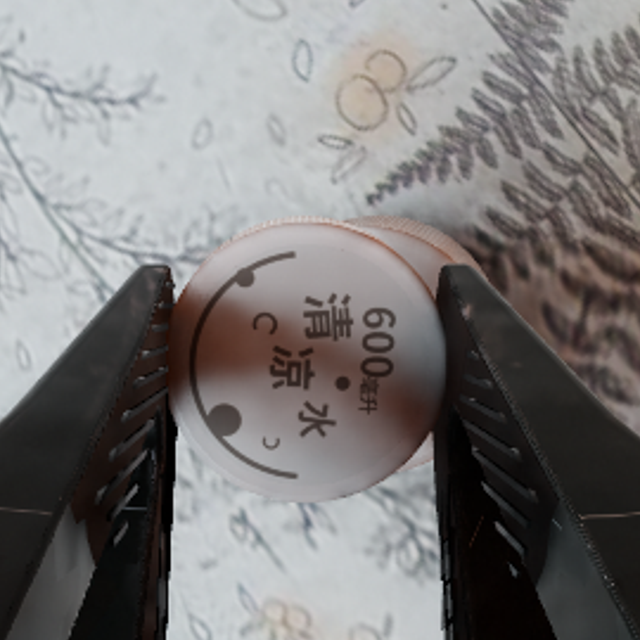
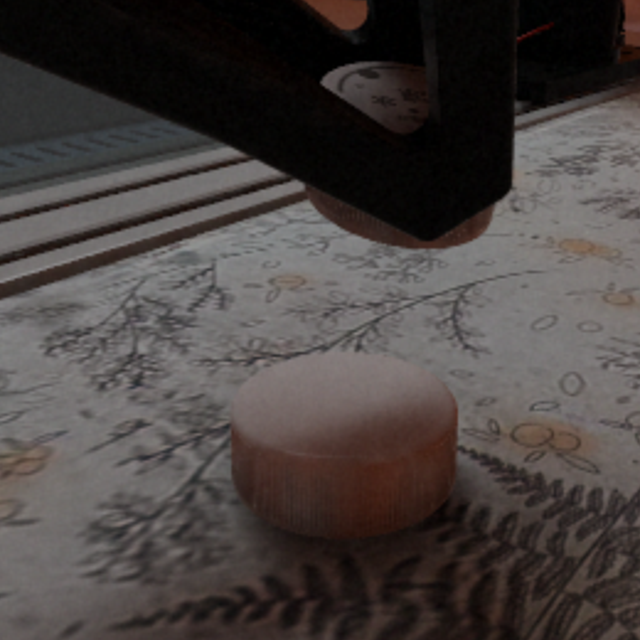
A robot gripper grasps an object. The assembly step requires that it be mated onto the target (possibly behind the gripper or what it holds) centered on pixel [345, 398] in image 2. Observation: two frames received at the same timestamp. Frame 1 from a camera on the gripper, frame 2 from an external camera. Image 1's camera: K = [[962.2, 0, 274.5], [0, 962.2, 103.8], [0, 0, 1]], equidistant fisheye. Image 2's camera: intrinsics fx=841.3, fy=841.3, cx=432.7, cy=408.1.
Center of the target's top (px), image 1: (364,355)
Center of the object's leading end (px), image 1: (303,345)
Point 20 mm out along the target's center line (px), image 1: (337,390)
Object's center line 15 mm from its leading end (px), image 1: (306,366)
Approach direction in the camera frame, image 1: [0.26, 0.03, 0.96]
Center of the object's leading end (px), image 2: (399,196)
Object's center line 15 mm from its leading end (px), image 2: (417,102)
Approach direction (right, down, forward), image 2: [-0.05, 0.86, 0.50]
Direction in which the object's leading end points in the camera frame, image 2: [-0.20, 0.72, 0.66]
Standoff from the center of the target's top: 33.9 mm
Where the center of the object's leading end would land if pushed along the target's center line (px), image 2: (393,390)
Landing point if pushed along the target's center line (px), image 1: (358,297)
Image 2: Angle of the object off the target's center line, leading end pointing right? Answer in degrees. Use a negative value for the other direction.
-8
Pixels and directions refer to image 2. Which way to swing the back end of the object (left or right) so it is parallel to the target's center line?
Left
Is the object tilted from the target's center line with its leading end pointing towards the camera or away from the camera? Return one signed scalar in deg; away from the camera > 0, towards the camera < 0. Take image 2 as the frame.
+13
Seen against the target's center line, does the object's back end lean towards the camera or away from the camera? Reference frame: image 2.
Towards
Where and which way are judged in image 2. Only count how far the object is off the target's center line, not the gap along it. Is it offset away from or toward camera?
Away
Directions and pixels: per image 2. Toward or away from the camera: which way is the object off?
Away from the camera
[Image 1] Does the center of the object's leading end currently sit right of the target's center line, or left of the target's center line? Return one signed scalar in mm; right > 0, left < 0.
-1.0
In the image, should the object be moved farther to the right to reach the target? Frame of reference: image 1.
Yes
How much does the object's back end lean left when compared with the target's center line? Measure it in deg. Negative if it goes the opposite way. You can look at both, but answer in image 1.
-14
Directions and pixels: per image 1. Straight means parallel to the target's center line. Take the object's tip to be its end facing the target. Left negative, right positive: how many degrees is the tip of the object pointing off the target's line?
-14°
